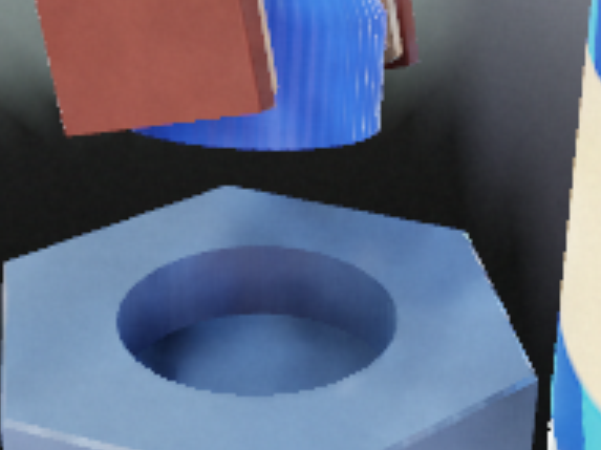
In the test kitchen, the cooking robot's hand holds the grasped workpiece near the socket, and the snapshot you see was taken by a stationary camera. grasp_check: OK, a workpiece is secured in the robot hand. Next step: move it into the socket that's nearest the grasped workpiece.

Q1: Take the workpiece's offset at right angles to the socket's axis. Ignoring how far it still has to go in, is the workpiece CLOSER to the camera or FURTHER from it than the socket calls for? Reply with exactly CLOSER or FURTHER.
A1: FURTHER
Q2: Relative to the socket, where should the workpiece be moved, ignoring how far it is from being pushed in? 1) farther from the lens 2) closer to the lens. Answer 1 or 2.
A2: 2
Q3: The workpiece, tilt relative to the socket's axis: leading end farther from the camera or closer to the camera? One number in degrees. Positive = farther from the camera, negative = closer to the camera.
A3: -13.5
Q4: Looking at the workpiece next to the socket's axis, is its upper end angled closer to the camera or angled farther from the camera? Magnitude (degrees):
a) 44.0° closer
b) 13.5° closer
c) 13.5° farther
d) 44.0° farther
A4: c
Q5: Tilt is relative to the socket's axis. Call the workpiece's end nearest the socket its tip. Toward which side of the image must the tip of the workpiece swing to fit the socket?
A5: Right
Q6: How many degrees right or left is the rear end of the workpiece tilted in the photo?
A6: 2.9° right.
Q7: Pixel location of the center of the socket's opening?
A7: x=258, y=315
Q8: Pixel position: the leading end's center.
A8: x=246, y=119
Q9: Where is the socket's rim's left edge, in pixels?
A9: x=116, y=316
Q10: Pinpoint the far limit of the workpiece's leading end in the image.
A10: x=245, y=94
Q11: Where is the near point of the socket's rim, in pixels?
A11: x=259, y=395
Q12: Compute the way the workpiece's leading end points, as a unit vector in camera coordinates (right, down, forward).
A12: [-0.07, 0.96, 0.27]
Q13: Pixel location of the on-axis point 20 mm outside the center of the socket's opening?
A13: x=257, y=153
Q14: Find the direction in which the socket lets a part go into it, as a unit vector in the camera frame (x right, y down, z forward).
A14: [-0.04, 0.87, 0.49]
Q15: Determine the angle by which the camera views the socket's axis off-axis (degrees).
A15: 57.9°
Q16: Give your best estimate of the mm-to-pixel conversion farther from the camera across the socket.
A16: 4.8
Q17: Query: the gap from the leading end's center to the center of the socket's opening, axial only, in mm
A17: 17 mm
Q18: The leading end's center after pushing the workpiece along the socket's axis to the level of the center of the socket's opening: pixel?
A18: x=247, y=246
